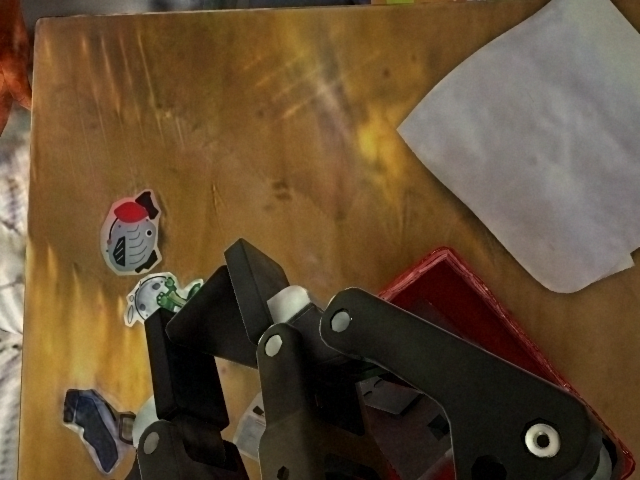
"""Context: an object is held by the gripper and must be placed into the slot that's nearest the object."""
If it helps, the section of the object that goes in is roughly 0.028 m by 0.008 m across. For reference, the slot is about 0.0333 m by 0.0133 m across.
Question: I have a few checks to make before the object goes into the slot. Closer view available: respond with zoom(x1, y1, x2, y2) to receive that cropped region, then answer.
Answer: zoom(360, 330, 480, 450)
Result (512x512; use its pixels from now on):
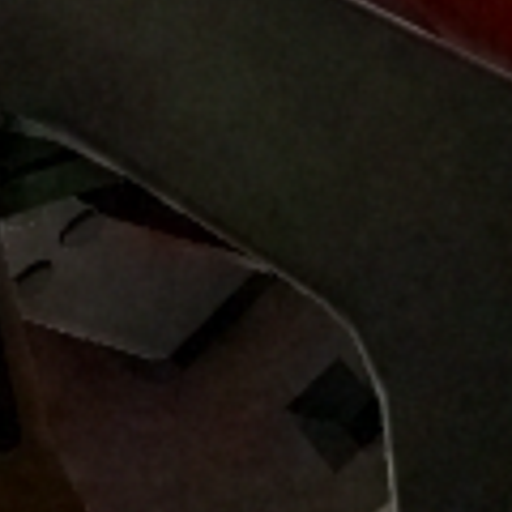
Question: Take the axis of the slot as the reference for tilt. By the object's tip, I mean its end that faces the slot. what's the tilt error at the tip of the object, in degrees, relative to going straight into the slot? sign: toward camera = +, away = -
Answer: +3°
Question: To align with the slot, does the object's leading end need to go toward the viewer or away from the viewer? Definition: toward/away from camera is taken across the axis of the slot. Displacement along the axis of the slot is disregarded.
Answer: Away
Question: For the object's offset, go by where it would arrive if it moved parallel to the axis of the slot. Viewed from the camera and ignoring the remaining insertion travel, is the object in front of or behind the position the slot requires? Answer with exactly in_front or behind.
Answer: in_front
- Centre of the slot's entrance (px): x=213, y=265
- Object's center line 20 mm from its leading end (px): x=155, y=238
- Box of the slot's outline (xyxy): [98, 147, 332, 385]
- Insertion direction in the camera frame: [0.48, 0.36, 0.80]
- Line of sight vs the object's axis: 24°
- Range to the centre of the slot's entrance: 30.0 cm
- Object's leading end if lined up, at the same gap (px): x=201, y=261
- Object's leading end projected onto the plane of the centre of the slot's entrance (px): x=234, y=271
